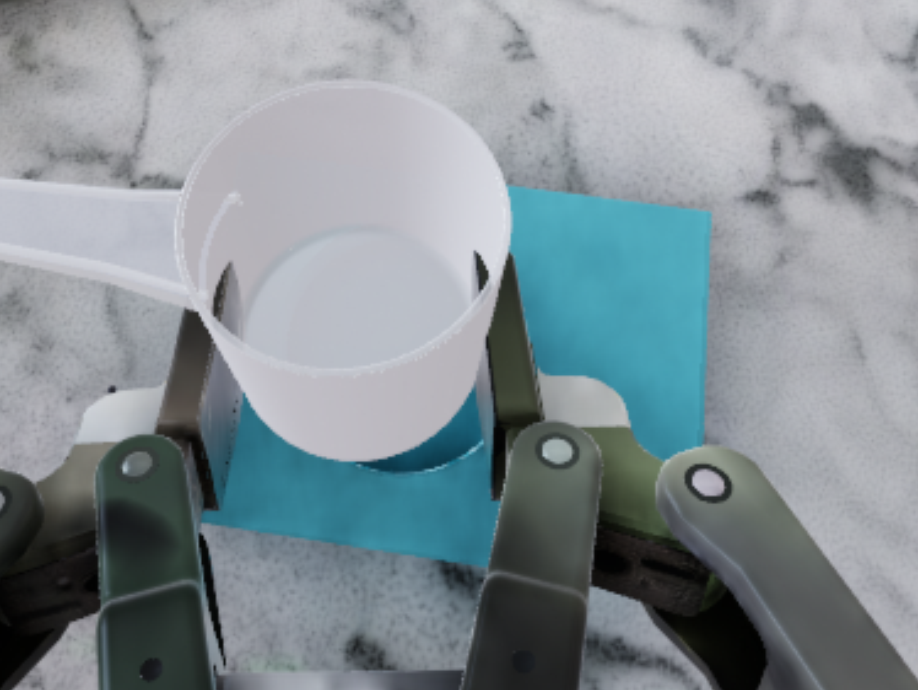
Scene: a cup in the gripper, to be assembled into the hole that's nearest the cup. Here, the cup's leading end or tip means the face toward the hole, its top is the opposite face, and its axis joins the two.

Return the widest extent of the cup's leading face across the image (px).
246
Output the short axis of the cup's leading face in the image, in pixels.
234
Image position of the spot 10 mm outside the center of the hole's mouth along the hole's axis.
[402, 336]
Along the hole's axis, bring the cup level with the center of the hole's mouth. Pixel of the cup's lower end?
[361, 347]
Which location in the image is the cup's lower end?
[358, 337]
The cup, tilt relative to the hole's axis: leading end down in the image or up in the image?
Down
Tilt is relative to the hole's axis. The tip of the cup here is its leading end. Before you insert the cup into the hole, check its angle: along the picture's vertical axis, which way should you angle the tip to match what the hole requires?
Up
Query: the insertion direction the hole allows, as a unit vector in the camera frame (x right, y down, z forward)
[0.03, 0.31, 0.95]
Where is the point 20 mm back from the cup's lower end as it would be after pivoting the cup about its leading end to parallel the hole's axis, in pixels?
[354, 322]
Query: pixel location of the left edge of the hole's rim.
[276, 342]
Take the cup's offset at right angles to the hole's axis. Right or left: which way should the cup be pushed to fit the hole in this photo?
It should be pushed to the right.
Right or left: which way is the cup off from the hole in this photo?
It's off to the left.
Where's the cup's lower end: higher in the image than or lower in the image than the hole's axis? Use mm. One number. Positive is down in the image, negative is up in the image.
+1
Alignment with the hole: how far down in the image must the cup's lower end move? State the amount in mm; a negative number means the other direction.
-1
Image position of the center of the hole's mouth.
[402, 342]
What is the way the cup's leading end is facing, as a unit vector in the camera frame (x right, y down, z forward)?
[0.04, 0.53, 0.85]
